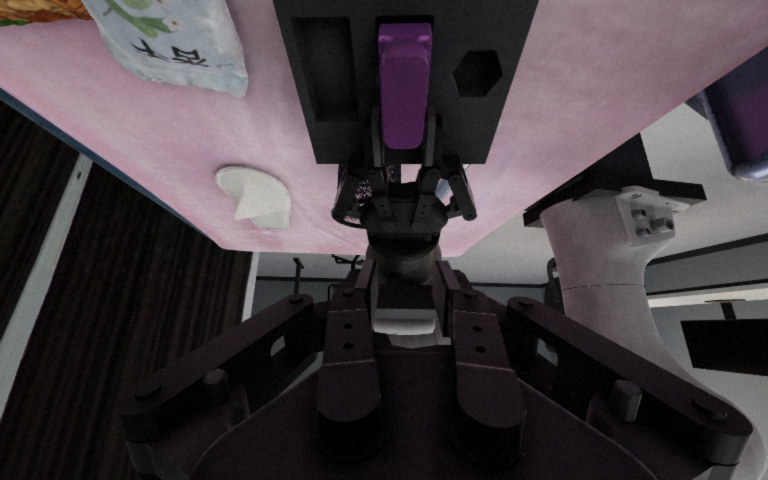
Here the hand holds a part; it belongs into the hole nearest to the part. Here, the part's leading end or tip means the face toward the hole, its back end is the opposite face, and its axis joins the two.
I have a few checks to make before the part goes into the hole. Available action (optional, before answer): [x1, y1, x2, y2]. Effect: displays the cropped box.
[270, 0, 460, 190]
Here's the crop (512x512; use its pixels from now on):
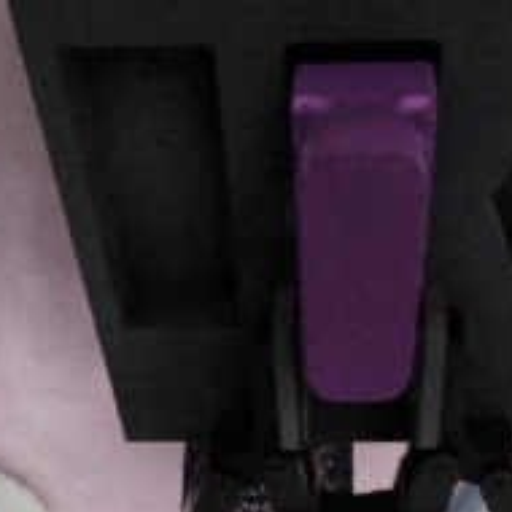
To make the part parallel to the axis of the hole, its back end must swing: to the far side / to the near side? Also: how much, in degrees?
2 deg to the far side
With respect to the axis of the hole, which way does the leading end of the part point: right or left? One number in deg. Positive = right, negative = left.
1
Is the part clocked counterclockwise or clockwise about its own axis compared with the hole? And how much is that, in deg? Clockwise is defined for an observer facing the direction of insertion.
1 deg counterclockwise
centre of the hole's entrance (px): [357, 204]
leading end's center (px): [361, 213]
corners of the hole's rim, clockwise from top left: [280, 43], [443, 40], [415, 327], [292, 327]
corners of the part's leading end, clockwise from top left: [294, 63], [434, 60], [412, 329], [304, 329]
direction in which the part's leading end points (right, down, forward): [0.04, -0.81, 0.59]
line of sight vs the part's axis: 25 deg
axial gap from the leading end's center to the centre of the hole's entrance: 1.5 mm
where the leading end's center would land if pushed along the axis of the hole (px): [360, 209]
